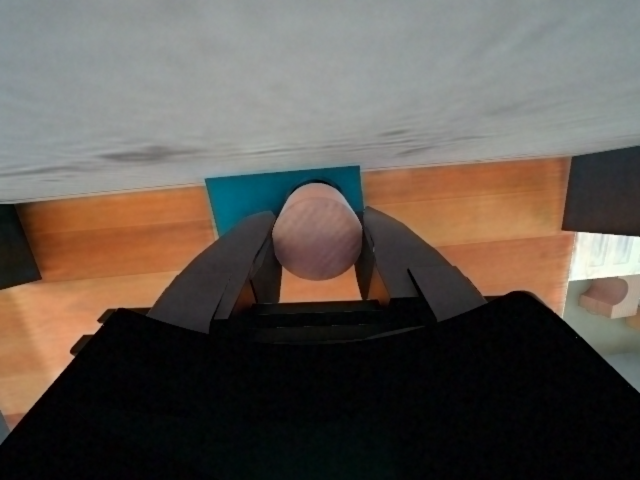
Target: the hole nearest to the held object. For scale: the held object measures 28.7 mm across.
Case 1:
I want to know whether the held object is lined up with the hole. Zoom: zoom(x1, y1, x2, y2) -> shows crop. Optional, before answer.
zoom(250, 140, 400, 290)
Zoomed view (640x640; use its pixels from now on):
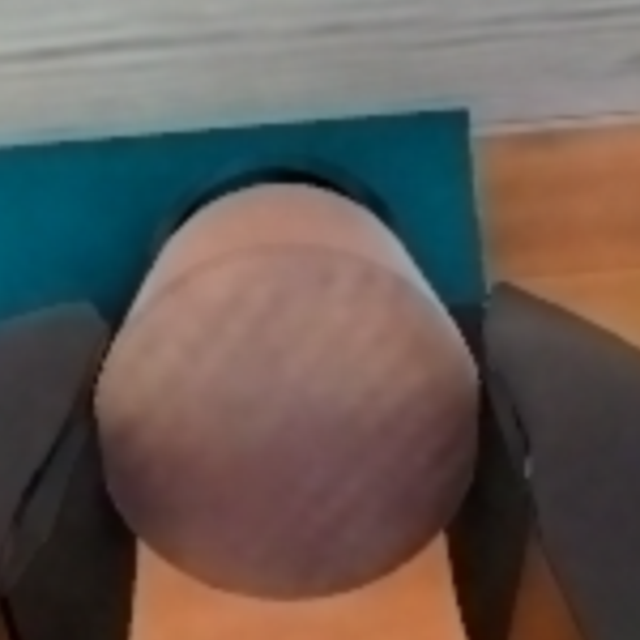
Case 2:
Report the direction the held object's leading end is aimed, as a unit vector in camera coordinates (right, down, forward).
[-0.03, -0.39, 0.92]
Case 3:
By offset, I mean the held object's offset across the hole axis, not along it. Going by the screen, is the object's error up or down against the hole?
The error is down on the screen.
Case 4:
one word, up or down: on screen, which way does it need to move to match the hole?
up
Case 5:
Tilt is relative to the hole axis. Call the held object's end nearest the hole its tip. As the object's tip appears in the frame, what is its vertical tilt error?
Tip tilted up
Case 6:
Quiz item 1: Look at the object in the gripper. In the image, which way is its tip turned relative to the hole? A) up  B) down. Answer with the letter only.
A
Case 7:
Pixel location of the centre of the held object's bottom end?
(283, 325)
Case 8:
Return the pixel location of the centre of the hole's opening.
(280, 294)
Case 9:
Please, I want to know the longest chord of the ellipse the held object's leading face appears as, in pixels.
279 px
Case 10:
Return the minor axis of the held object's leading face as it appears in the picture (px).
268 px
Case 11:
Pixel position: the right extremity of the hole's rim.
(416, 294)
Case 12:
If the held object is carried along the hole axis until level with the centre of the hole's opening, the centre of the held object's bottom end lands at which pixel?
(282, 321)
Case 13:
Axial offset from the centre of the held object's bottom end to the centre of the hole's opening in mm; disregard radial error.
Hard to tell when looking along the axis: roughly 0 to 8 mm. A look from the side would help.
